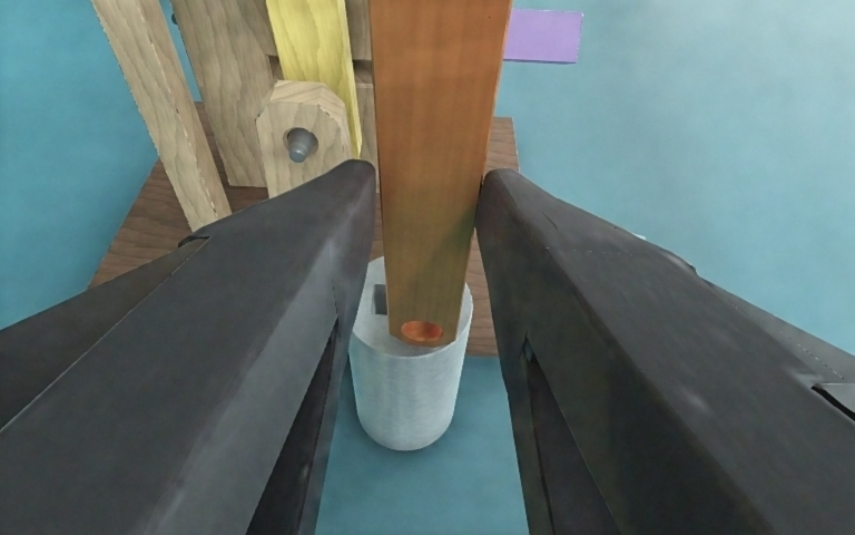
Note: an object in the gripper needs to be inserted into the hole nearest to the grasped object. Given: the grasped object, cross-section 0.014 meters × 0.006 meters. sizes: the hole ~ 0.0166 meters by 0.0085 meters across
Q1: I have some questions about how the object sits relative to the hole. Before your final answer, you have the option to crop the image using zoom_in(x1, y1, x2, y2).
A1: zoom_in(220, 150, 520, 450)
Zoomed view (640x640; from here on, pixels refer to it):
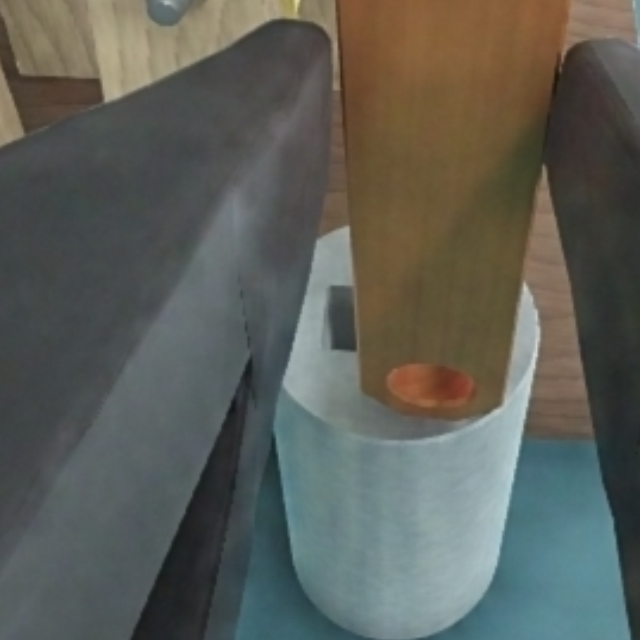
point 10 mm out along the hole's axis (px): (402, 261)
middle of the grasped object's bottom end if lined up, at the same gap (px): (401, 317)
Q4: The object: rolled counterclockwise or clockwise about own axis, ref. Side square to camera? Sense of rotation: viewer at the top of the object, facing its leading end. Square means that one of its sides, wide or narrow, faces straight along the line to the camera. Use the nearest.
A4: clockwise
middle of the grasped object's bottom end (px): (433, 392)
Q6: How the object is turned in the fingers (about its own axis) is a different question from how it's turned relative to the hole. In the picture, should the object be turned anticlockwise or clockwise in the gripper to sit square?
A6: anticlockwise
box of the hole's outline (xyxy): [319, 284, 478, 357]
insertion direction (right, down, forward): [-0.04, 0.63, 0.77]
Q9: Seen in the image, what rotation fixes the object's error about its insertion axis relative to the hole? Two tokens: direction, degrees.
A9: anticlockwise 4.2
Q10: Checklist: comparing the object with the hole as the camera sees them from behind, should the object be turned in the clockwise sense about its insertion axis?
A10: No
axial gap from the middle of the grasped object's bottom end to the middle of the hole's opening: 0 mm
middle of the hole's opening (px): (401, 320)
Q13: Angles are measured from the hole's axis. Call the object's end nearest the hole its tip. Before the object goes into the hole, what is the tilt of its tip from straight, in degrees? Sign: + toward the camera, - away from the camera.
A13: -4.8°
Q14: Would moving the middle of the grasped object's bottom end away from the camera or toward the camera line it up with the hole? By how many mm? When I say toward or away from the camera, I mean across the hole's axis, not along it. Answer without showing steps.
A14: away, 9 mm
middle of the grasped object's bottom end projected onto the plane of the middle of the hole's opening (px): (433, 395)
